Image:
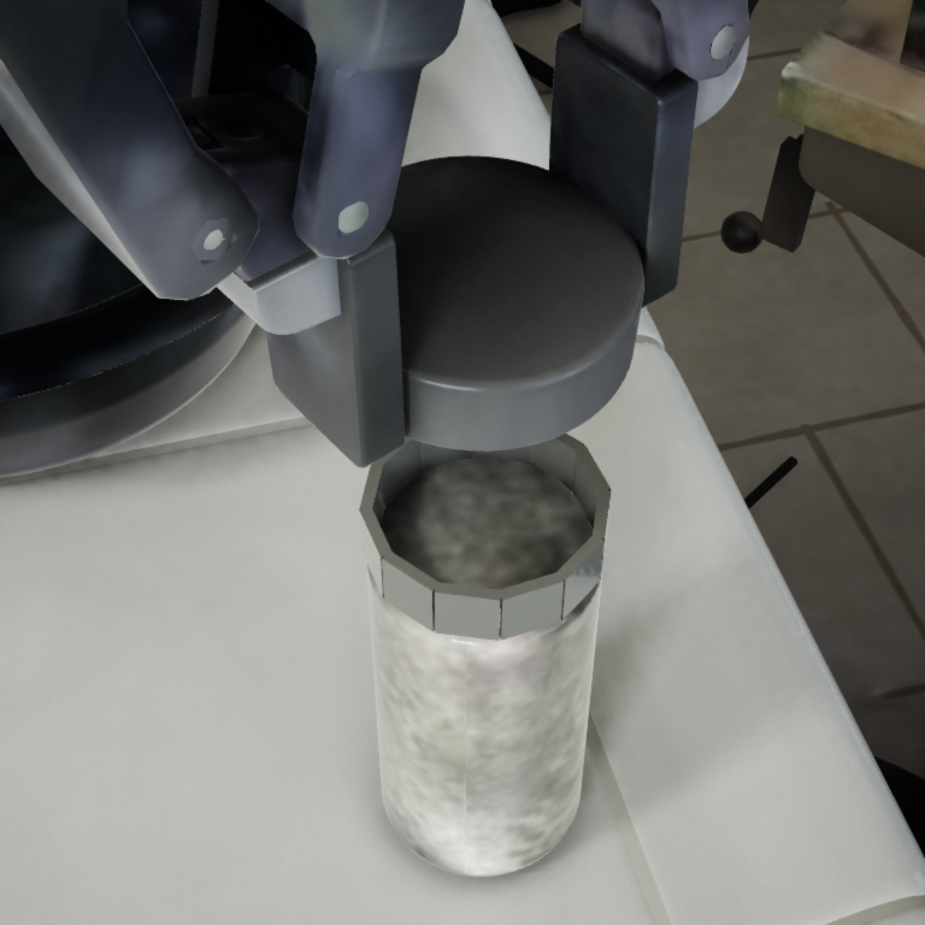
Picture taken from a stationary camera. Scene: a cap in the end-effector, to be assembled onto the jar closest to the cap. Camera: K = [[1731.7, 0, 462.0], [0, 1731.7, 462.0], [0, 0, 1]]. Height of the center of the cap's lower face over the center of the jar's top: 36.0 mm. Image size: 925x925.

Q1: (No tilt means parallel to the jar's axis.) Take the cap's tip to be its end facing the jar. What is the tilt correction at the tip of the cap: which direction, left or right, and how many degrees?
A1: Right, 3°

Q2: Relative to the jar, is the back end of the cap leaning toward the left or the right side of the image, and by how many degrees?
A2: Toward the right side, 3 degrees

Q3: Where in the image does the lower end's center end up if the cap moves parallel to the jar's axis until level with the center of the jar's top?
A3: (474, 495)

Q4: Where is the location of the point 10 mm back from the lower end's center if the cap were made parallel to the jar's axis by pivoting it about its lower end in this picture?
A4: (474, 275)

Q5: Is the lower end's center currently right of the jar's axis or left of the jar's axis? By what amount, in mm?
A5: 2 mm left

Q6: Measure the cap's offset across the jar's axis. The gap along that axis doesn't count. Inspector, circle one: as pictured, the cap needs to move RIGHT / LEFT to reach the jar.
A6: Right

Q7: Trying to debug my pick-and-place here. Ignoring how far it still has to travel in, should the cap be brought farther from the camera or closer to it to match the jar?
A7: Closer

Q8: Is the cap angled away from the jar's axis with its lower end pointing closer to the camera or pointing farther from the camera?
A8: Farther

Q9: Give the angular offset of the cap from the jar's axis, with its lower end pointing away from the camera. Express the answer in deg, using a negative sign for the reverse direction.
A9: +3

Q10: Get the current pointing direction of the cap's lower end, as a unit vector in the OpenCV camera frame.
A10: [-0.04, 0.63, 0.78]

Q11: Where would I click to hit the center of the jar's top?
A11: (486, 498)

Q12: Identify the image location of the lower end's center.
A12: (474, 328)

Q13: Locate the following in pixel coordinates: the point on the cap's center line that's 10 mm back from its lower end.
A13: (478, 278)
